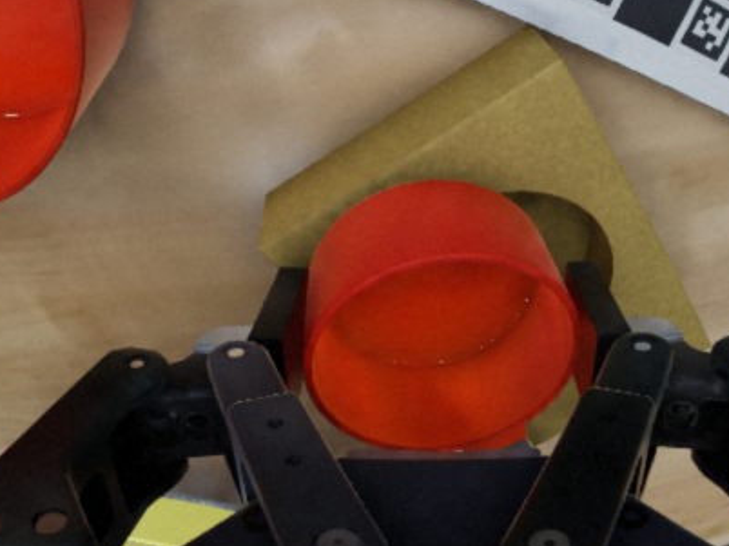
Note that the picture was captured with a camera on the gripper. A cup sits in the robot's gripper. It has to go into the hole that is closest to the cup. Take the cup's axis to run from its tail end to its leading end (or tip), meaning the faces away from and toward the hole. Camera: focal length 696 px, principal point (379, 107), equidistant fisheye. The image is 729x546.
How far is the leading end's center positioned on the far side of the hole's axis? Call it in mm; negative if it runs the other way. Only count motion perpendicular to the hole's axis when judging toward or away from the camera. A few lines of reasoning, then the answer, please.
Leading end at (427, 277), hole at (503, 292)
Gap along the axis ≈ 2.0 mm
Pushed straight in, it lands at (426, 273)
Its miss has a component of 39.6 px towards the camera
Scale that way ≈ 2.87 px/mm
Offset = 39.6 / 2.87 = 13.8 mm
Answer: -13.8

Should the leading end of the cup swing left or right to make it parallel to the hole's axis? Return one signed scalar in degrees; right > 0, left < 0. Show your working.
Leading end at (427, 277)
30 mm back along its center line: (444, 358)
If it were straight, that would be at (444, 357)
The difference has a component of 0.9 px left
At about 4.48 px/mm, that's 0.9 / 4.48 = 0.2 mm
Its tail end leans asin(0.2 / 30) = 0° that way
Answer: 0

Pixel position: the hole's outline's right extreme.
(613, 256)

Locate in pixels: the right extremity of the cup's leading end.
(539, 244)

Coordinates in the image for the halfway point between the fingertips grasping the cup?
(438, 292)

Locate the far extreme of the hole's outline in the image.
(521, 368)

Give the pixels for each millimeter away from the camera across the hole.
2.7

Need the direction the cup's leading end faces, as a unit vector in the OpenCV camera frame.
[-0.07, -0.40, 0.91]

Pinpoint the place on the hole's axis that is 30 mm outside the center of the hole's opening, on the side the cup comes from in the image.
(530, 368)
